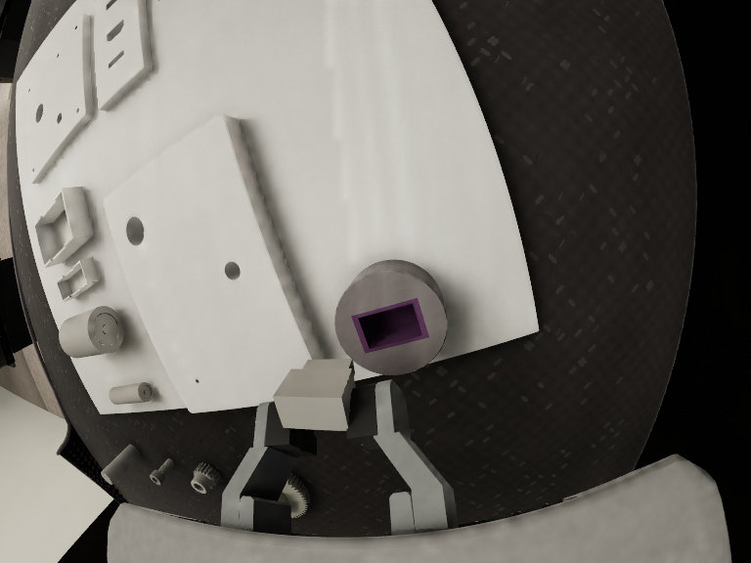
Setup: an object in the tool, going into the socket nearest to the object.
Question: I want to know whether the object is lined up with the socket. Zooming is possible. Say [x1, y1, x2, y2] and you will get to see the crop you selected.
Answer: [210, 230, 480, 500]
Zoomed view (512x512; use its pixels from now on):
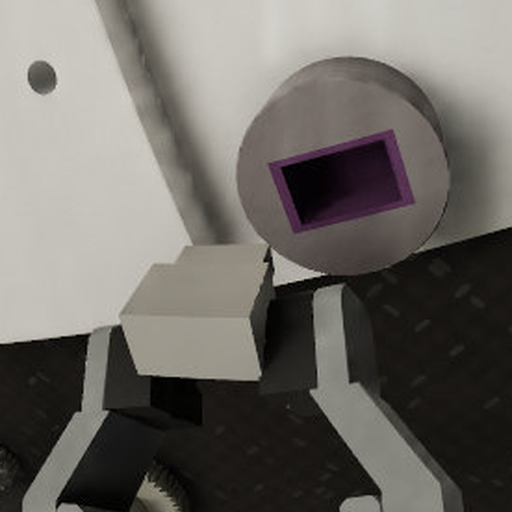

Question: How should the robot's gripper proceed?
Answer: Twist the object 11.8 deg counterclockwise, as seen from its back end. Move the object 15.5 mm right and 11.7 mm closer to the camera. Then push it straight in.

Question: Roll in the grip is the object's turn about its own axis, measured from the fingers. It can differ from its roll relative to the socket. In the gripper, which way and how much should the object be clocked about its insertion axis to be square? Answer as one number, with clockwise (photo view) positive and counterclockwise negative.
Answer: -12.1°

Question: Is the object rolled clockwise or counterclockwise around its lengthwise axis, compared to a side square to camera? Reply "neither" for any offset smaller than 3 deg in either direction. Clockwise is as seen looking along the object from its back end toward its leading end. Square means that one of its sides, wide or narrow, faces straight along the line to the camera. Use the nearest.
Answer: counterclockwise

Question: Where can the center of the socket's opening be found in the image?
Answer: (341, 183)

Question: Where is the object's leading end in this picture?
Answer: (230, 263)

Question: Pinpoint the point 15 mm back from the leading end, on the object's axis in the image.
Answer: (208, 309)

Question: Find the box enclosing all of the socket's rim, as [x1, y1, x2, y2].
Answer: [280, 138, 402, 225]

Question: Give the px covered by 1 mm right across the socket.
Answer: 4.6

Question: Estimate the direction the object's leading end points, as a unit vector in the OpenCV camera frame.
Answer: [0.13, -0.28, 0.95]

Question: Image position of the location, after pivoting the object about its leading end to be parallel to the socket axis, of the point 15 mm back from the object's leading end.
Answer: (208, 307)

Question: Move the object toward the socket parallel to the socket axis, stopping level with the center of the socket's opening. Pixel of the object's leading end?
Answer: (259, 204)
